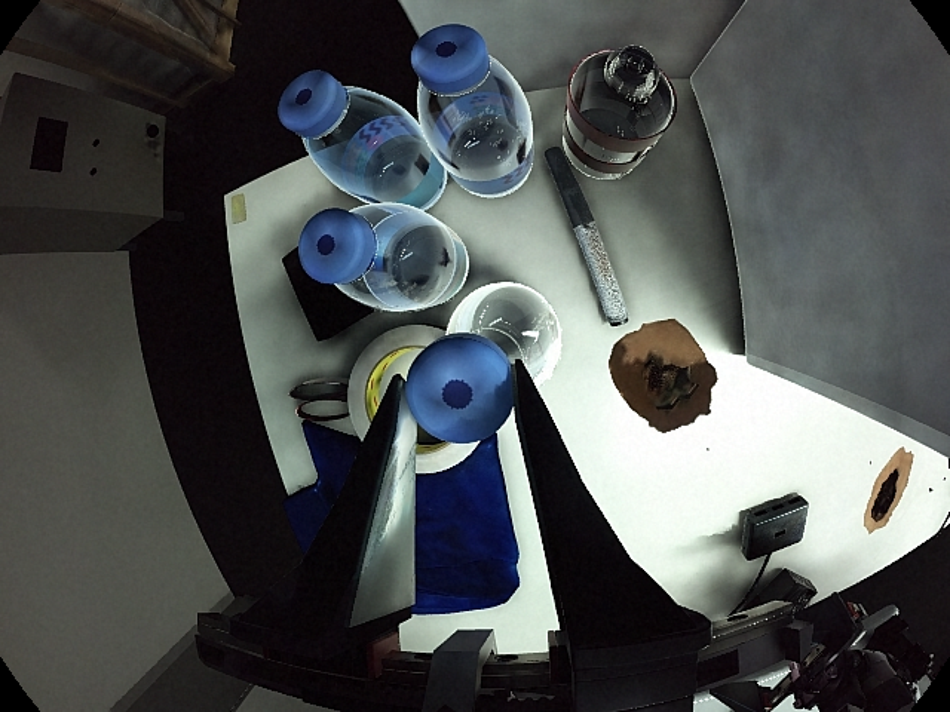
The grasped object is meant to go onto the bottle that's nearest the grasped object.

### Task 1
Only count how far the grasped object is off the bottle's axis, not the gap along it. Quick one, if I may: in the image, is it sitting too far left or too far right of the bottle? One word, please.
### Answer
left
